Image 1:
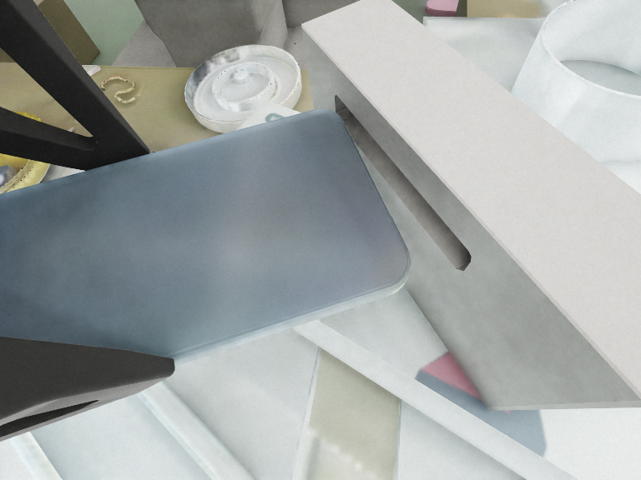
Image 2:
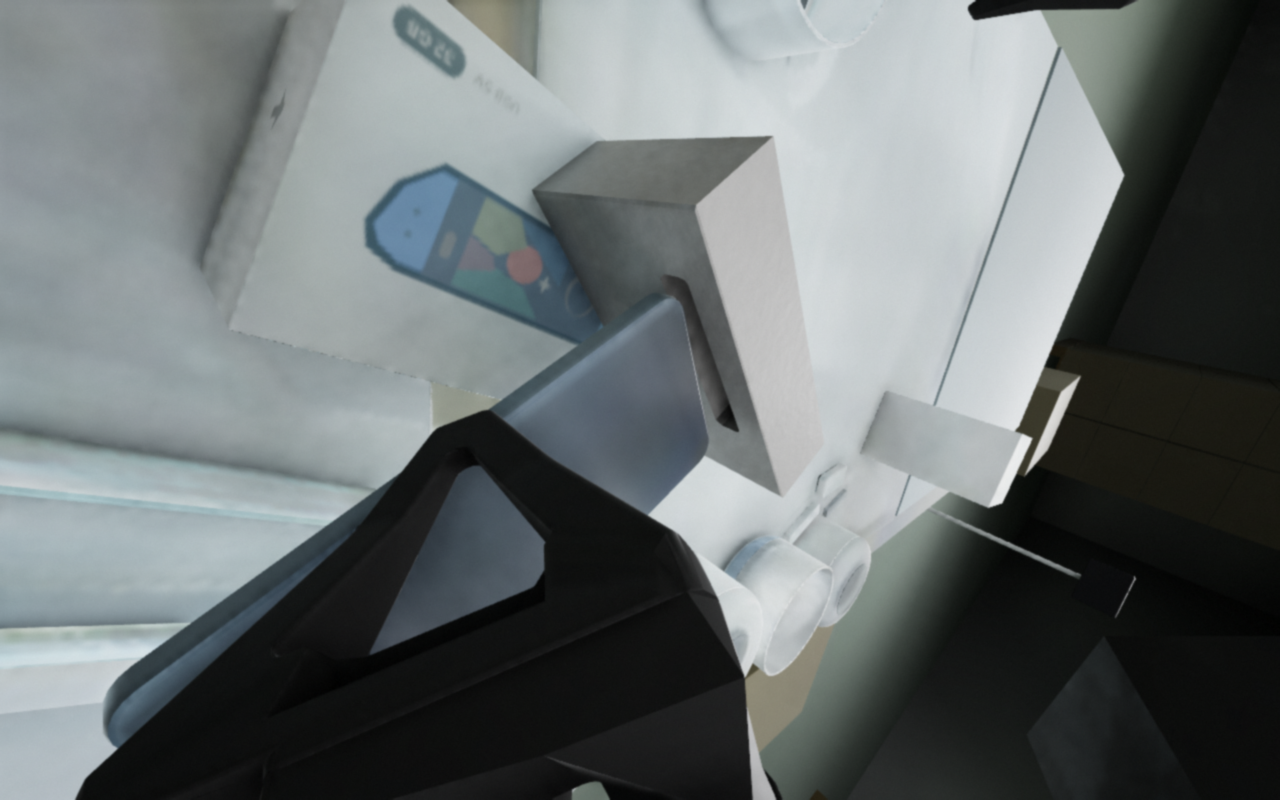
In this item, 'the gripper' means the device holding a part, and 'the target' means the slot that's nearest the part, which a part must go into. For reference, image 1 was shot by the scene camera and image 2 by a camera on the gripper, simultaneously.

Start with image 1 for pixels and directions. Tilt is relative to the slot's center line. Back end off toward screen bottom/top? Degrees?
Toward screen top, 9°

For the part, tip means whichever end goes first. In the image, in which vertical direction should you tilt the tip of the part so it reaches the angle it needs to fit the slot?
Up

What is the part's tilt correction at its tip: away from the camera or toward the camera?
The tip needs 3° away from the camera.

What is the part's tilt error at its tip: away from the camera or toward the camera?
The tip is off by 3° toward the camera.

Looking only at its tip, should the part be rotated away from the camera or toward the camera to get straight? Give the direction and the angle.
Away from the camera, 3°
